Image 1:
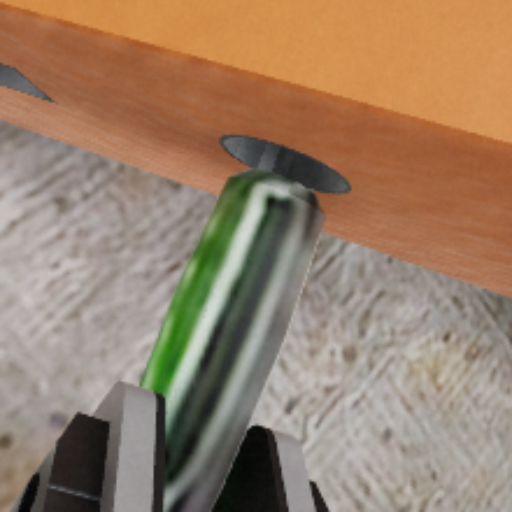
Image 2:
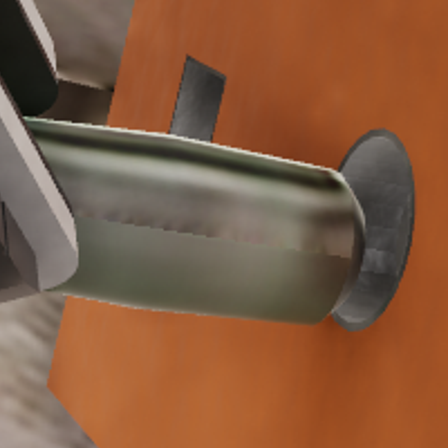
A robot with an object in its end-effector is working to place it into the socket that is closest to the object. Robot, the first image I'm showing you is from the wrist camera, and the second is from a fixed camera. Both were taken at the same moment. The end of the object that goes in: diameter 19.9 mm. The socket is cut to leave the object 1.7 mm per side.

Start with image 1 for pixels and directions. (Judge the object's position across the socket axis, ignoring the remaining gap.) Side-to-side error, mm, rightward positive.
0.8 mm
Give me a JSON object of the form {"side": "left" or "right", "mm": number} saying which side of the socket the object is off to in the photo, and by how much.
{"side": "right", "mm": 0.8}
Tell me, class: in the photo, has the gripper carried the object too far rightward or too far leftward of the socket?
It has carried it too far rightward.
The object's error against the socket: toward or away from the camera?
Away
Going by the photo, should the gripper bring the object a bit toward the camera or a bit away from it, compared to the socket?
A bit toward the camera, 3.0 mm.
